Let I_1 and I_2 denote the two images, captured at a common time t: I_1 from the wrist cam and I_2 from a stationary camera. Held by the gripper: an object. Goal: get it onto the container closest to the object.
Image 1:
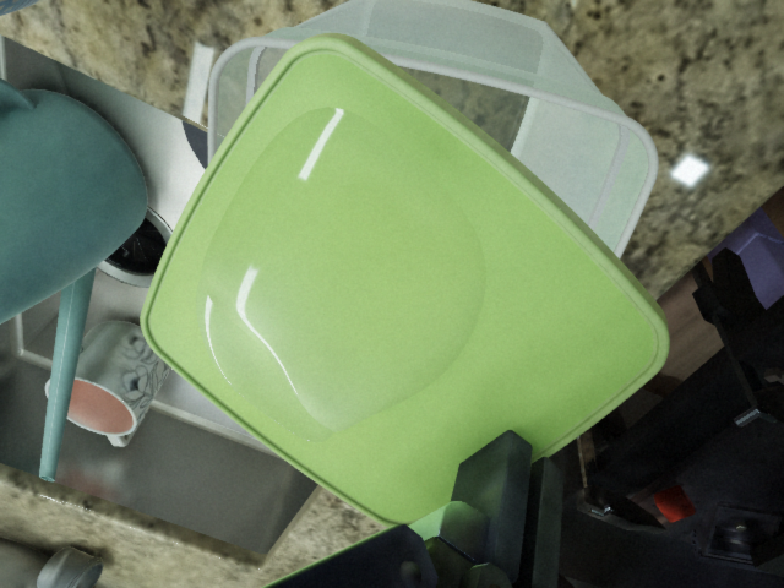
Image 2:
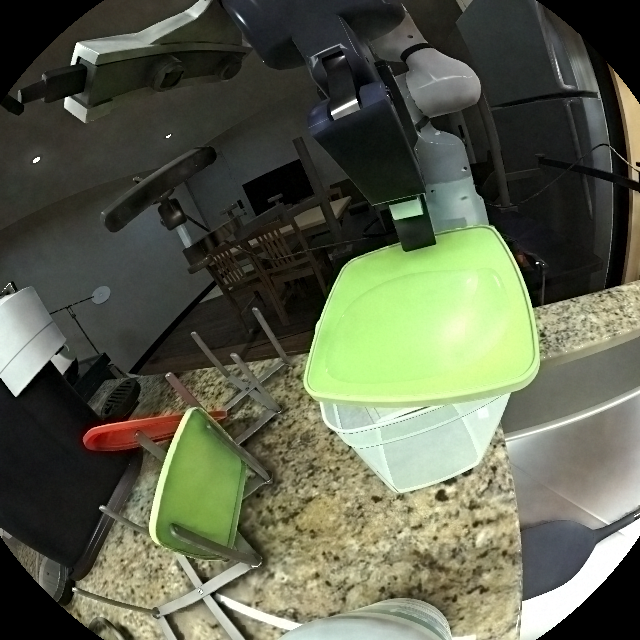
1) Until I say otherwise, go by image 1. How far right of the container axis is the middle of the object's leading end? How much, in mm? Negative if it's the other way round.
-3.1
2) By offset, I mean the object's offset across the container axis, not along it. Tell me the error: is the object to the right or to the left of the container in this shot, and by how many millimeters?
To the left, 3.1 millimeters
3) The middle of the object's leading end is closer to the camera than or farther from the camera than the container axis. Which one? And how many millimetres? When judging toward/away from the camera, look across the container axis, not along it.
farther, 8.5 mm
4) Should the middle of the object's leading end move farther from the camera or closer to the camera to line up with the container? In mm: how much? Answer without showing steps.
closer, 8.5 mm
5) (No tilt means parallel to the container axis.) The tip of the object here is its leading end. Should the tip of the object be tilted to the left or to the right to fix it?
The tip should be tilted to the left.
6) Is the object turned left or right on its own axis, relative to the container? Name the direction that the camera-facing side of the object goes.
right
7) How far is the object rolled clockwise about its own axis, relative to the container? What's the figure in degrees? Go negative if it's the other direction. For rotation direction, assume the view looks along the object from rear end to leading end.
25
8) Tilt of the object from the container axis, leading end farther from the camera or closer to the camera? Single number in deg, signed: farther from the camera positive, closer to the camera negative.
10
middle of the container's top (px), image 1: (400, 268)
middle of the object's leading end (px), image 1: (373, 328)
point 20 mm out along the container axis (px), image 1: (388, 318)
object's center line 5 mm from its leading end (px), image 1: (367, 338)
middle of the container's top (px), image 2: (405, 331)
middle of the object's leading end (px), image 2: (416, 305)
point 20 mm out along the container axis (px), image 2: (397, 301)
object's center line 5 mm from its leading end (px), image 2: (413, 298)
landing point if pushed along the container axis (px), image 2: (421, 329)
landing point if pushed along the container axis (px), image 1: (383, 289)
